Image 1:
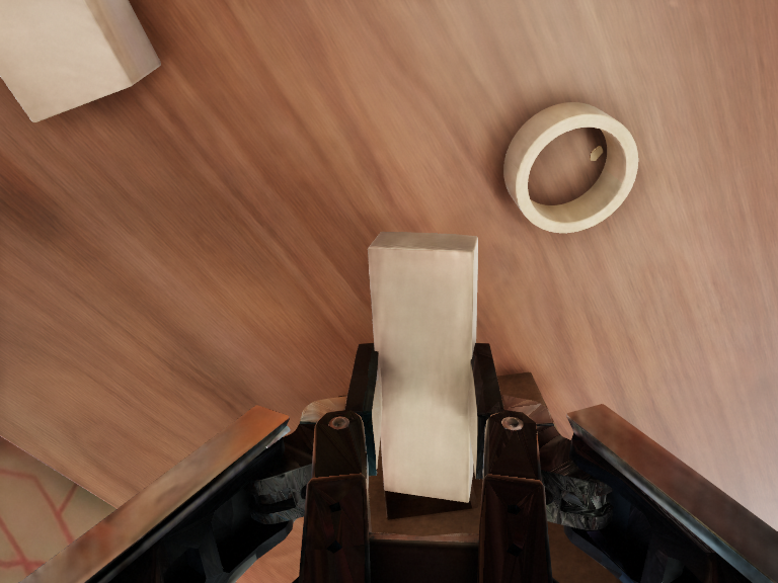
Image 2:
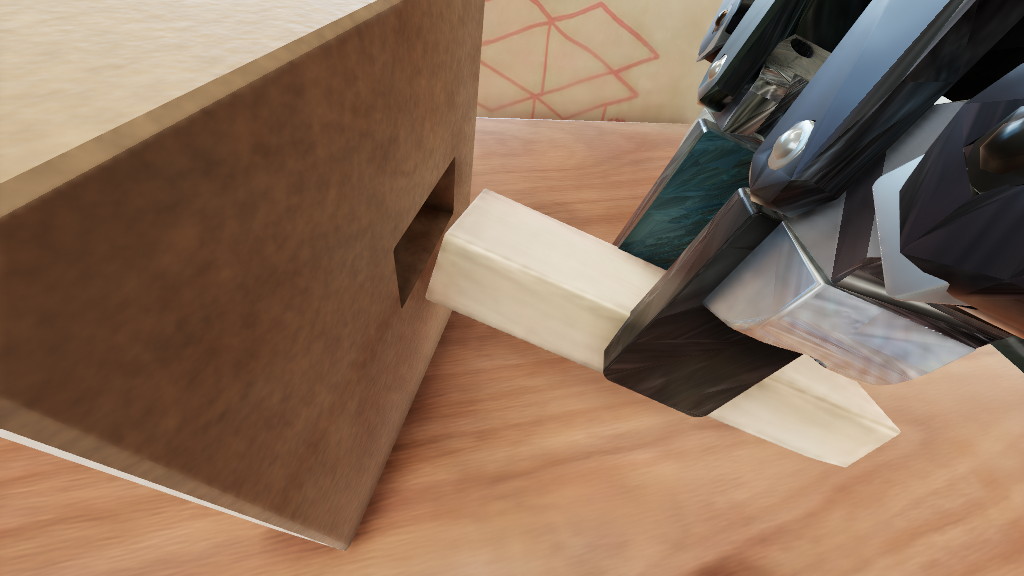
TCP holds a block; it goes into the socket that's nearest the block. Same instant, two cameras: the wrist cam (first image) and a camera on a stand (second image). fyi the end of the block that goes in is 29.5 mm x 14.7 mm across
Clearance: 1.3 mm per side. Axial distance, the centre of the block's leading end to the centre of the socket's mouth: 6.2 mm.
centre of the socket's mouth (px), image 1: (429, 492)
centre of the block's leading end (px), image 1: (429, 481)
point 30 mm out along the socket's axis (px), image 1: (425, 435)
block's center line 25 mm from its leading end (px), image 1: (427, 424)
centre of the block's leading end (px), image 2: (457, 236)
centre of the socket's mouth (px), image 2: (429, 228)
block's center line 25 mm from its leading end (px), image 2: (564, 282)
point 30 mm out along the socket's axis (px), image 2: (564, 266)
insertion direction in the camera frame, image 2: [-0.96, -0.27, 0.03]
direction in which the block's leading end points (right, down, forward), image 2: [-0.92, -0.39, -0.06]
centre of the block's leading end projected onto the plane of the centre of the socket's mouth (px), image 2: (429, 229)
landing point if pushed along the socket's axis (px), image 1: (430, 492)
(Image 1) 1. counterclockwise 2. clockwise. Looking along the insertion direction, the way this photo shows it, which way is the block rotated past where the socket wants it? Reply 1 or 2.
2
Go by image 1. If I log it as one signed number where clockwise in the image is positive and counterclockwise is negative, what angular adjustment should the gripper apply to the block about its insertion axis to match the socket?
-18°
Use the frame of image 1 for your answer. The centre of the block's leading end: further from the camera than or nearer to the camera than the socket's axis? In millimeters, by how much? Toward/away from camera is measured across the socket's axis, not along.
0.2 mm nearer
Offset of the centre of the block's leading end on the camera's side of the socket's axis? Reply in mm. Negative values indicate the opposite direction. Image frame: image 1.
0.2
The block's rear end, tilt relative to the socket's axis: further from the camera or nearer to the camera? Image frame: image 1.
further
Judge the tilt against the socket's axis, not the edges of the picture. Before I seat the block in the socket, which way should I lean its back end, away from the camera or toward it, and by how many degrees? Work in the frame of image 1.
Toward the camera, by 9 degrees.
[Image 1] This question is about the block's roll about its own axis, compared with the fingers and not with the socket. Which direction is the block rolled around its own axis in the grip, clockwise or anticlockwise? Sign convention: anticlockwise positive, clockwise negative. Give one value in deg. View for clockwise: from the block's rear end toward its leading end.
-10
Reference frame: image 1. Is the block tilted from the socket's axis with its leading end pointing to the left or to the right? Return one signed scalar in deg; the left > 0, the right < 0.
1
